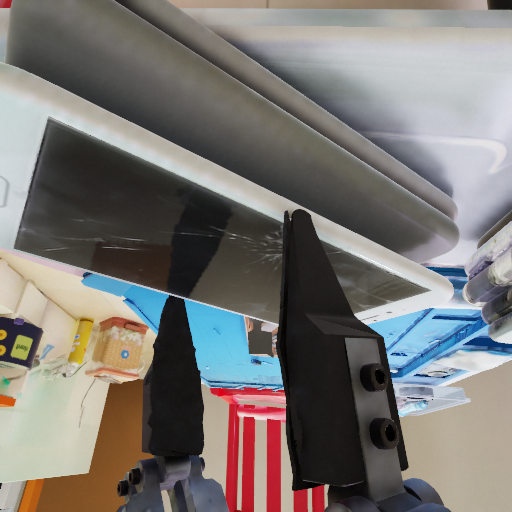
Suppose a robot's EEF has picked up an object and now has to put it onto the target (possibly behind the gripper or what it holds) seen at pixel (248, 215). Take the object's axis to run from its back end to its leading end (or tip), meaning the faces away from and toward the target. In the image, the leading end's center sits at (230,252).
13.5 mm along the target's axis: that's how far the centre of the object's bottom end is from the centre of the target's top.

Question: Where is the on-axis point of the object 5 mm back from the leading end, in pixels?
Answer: (229,265)

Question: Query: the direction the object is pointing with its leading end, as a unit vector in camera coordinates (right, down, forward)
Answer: [0.06, -0.89, 0.46]

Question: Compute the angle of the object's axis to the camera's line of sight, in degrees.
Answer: 62.4

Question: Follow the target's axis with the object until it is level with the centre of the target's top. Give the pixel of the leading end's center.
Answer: (234,220)

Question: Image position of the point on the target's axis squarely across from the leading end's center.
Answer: (245,248)

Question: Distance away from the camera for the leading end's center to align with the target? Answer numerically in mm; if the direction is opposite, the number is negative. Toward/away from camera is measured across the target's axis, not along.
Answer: -4

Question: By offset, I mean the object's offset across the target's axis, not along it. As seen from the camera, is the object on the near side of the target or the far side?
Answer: far

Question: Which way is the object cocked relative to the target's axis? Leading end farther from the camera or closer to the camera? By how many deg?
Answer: 0.3° closer

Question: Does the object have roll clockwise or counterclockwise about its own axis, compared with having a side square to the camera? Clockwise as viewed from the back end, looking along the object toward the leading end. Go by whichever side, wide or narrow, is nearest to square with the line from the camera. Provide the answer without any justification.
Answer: Clockwise

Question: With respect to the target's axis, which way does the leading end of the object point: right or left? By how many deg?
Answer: 0.0°

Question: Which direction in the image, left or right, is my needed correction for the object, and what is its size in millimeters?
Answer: Right, 5 mm

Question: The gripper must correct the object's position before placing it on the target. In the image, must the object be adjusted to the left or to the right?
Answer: To the right

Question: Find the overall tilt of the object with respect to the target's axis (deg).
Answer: 0.3
